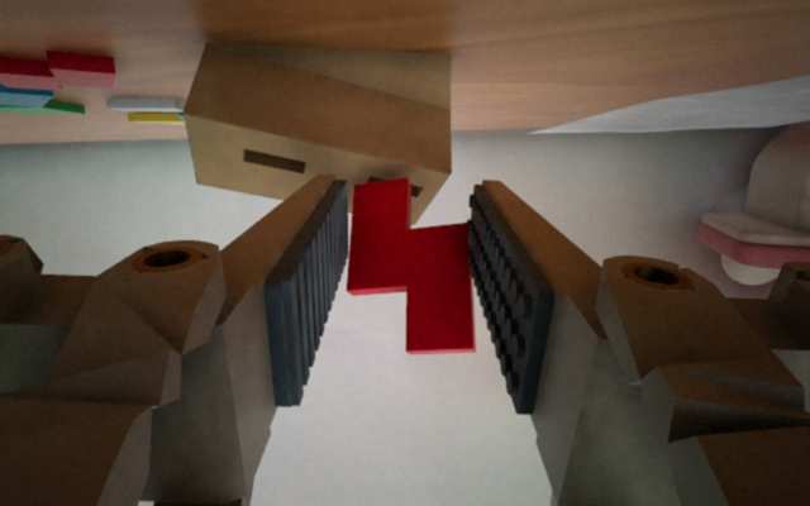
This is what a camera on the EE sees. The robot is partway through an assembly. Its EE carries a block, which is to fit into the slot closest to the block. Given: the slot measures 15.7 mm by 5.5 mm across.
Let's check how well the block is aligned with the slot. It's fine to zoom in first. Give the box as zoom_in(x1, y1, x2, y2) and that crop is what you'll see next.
zoom_in(190, 90, 530, 430)
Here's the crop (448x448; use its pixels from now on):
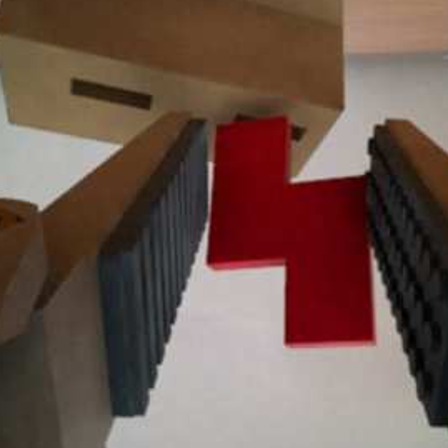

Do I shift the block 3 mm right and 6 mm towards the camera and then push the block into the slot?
Not yet. That move goes the wrong way. Twist the block 33° clockwise, as seen from its rear end. Move the block 3 mm right and 6 mm away from the camera. Then guide it straight in.

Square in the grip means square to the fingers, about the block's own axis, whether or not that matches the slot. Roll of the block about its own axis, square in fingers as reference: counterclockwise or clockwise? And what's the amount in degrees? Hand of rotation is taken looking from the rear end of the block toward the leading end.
Counterclockwise, 17°

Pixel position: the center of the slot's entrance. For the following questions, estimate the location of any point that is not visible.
[269, 128]

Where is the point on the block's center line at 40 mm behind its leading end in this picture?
[245, 320]

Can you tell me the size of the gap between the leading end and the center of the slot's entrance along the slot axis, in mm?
4 mm

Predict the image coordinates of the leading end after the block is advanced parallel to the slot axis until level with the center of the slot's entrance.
[255, 111]

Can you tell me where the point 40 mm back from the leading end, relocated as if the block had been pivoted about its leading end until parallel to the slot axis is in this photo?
[241, 318]

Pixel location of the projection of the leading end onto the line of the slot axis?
[268, 142]

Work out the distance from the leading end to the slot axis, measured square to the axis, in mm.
7 mm

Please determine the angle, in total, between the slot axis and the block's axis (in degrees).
2°
